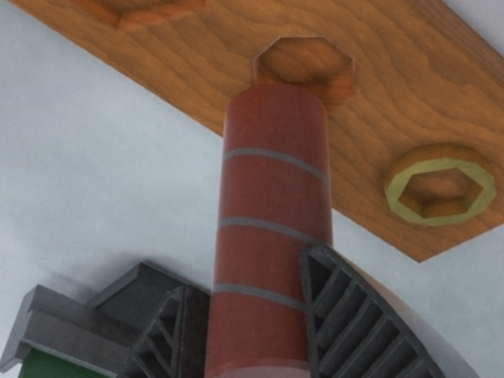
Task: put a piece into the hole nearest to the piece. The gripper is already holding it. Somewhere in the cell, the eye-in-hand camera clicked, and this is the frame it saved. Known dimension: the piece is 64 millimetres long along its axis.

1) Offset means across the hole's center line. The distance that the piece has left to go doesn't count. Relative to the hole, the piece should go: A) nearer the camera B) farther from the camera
B

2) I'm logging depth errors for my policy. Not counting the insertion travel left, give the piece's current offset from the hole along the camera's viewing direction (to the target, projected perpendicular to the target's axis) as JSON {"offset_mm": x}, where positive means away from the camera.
{"offset_mm": -2.4}

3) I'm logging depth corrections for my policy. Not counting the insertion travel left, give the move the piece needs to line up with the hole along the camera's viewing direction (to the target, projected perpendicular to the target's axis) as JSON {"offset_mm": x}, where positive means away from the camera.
{"offset_mm": 2.4}

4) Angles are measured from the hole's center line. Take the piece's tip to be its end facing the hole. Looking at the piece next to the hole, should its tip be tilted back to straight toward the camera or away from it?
Its tip should be tilted back away from the camera.

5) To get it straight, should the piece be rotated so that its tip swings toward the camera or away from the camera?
Away from the camera

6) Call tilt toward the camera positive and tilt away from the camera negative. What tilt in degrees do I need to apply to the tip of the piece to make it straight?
-4°

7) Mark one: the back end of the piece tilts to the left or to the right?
right

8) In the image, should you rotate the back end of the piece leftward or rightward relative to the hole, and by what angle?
Leftward, 3°

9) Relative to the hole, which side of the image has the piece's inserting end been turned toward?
Left

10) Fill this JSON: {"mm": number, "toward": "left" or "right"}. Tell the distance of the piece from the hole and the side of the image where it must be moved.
{"mm": 6.2, "toward": "right"}
